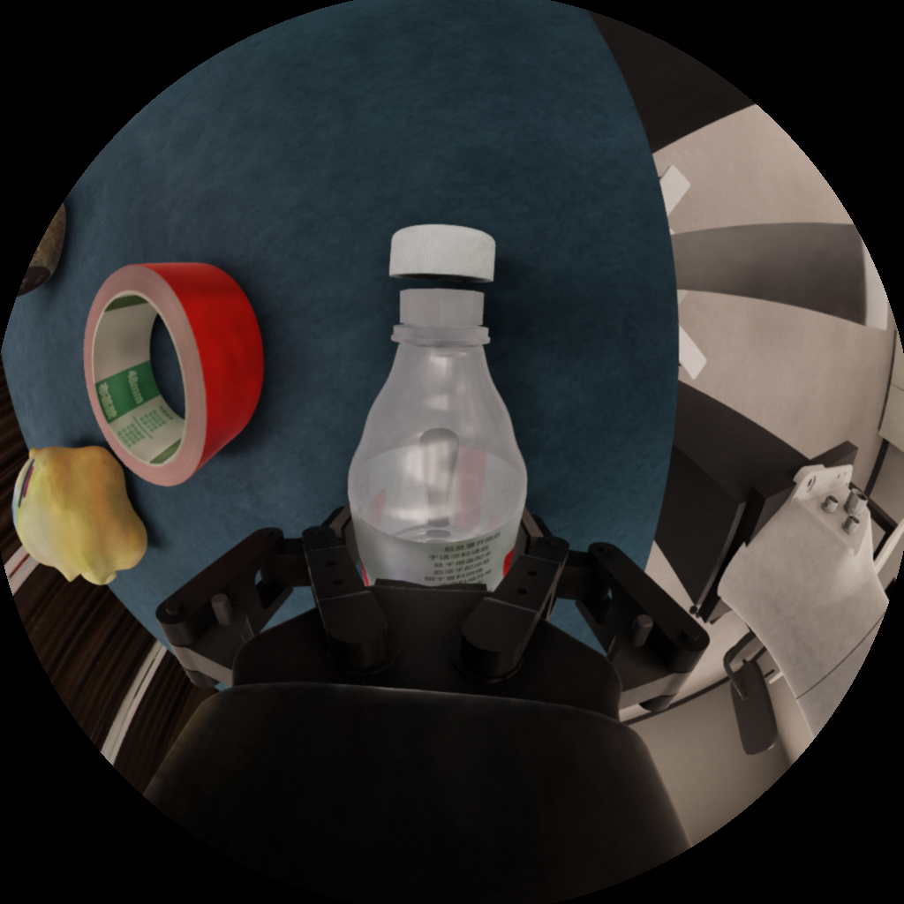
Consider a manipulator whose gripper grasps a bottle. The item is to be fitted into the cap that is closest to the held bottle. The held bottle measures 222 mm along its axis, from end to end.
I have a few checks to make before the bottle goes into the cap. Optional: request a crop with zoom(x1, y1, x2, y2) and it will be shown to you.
zoom(330, 240, 600, 510)
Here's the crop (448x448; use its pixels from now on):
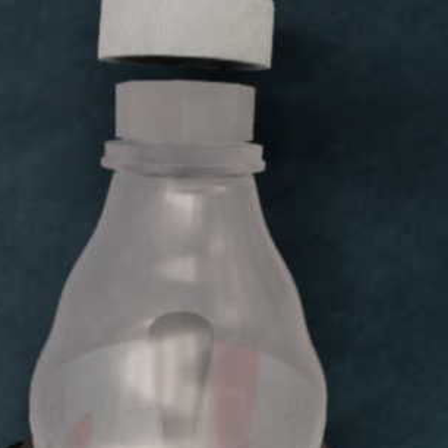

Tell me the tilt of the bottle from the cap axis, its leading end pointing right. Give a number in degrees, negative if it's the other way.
-1

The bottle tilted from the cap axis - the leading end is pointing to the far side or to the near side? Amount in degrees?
1° to the far side

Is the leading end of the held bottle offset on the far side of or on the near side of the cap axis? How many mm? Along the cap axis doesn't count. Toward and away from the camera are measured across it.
Unclear from this view: probably between 6.0 mm to the near side and 12.0 mm to the far side. I'd look again from closer, or from another side.

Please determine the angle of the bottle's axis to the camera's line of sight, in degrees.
87

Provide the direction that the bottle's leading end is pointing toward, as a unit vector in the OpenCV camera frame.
[0.04, -0.90, -0.44]

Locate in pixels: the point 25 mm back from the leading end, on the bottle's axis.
[181, 208]

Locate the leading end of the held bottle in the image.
[185, 83]

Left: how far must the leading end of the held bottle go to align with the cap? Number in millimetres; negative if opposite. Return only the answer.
0.5

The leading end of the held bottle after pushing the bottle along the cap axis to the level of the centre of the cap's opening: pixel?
[186, 62]

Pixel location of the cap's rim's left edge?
[109, 59]

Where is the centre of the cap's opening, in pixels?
[184, 61]

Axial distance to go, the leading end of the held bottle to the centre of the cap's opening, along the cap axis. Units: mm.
4.2 mm

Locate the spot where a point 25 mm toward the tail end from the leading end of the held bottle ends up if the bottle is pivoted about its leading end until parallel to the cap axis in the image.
[178, 208]
